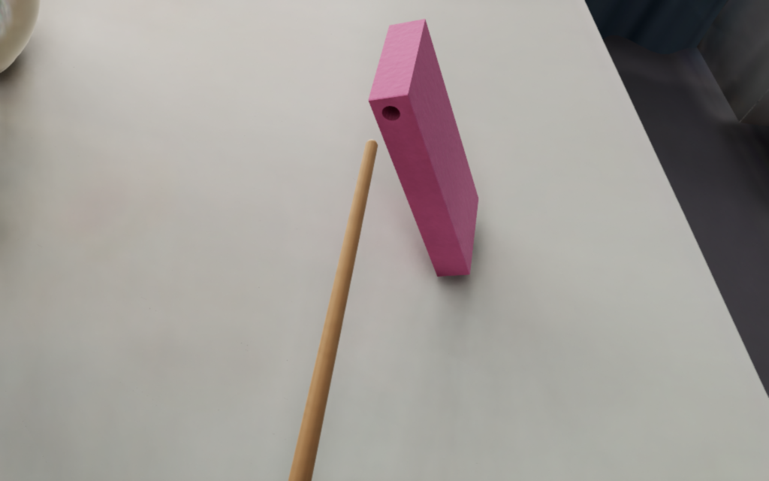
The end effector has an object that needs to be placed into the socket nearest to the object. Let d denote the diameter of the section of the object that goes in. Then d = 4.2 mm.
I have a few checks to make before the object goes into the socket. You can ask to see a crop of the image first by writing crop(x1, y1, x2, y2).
crop(300, 60, 450, 210)
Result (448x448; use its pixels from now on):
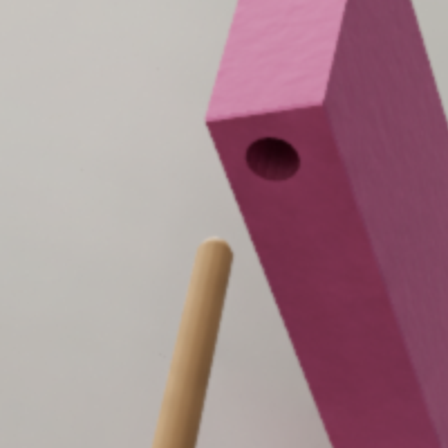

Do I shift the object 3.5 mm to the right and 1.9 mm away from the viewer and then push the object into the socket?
Not yet. Tilt the object's tail end 12° toward the viewer, pivoting on its leading end. Then make that move, and guide it straight in.

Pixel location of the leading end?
[217, 242]

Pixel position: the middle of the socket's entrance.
[272, 159]

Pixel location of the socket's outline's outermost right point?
[299, 166]

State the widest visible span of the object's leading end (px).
37 px

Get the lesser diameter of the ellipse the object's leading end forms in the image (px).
22 px

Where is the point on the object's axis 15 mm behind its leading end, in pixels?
[191, 364]

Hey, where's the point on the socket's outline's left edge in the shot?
[245, 152]

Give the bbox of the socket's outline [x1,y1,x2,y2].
[245, 137, 299, 180]

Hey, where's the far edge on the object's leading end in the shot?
[214, 252]

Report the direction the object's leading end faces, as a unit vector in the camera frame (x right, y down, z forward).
[0.16, -0.87, 0.47]

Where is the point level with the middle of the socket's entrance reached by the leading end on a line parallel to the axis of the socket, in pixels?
[244, 137]

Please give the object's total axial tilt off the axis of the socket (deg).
12°
